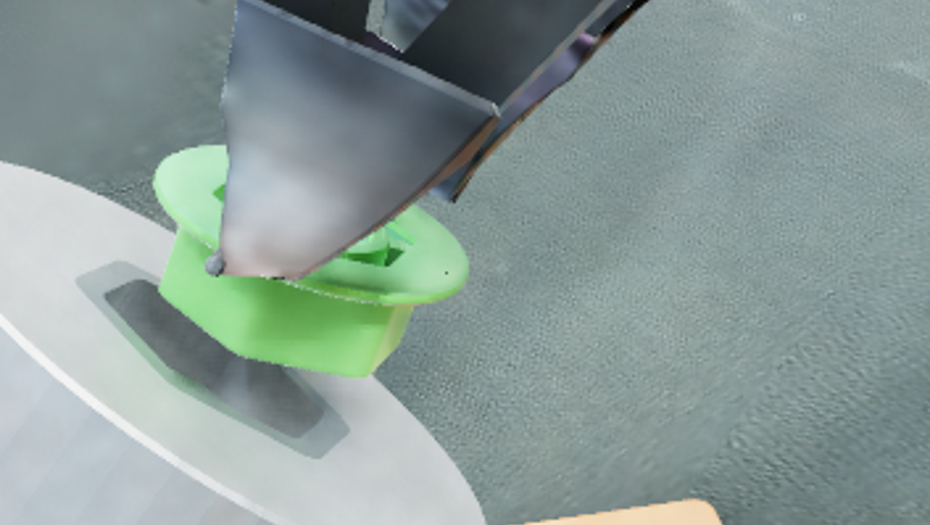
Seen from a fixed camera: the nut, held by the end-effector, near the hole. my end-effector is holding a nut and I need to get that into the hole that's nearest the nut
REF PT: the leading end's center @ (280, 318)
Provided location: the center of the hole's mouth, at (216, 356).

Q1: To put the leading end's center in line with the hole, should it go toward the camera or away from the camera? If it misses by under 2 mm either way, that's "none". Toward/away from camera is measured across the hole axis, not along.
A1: toward
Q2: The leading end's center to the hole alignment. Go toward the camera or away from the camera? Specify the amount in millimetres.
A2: toward, 5.6 mm
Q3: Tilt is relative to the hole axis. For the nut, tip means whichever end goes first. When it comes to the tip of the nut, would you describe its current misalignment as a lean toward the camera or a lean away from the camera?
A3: Away
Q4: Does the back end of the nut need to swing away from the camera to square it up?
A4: Yes
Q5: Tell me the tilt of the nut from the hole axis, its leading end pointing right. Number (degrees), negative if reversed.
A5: 15
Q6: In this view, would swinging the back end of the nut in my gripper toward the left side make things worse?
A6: Yes
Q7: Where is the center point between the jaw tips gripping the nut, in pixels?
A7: (303, 245)
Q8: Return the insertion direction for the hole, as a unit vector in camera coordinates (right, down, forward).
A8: [-0.59, 0.80, 0.11]
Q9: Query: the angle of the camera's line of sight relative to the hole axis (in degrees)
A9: 74 degrees
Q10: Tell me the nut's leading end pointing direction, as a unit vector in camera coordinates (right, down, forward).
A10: [-0.35, 0.90, 0.27]
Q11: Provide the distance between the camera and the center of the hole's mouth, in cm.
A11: 27.8 cm
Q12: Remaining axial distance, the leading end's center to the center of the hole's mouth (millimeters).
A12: 5.9 mm
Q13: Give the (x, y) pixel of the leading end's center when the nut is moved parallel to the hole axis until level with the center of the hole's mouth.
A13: (249, 362)
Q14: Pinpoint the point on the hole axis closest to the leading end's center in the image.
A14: (248, 312)
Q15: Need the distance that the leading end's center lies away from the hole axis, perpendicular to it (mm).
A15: 6.4 mm
